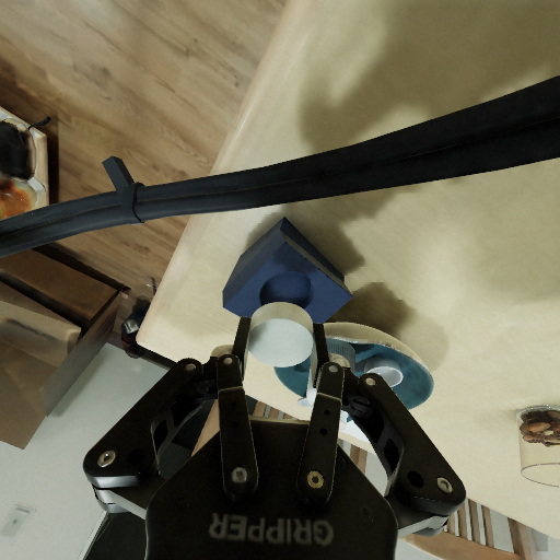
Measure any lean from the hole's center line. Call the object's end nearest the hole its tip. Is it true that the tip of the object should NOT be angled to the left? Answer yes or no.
no

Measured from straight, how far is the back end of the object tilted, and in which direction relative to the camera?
4°, toward the camera

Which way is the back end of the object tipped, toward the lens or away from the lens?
Toward the lens

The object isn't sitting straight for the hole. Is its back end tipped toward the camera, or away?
Toward

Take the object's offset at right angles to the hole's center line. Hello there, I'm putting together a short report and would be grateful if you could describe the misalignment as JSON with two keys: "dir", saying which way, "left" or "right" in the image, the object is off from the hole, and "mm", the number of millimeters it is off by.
{"dir": "left", "mm": 11.4}

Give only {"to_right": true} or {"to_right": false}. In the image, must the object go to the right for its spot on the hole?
{"to_right": true}

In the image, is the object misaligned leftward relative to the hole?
Yes
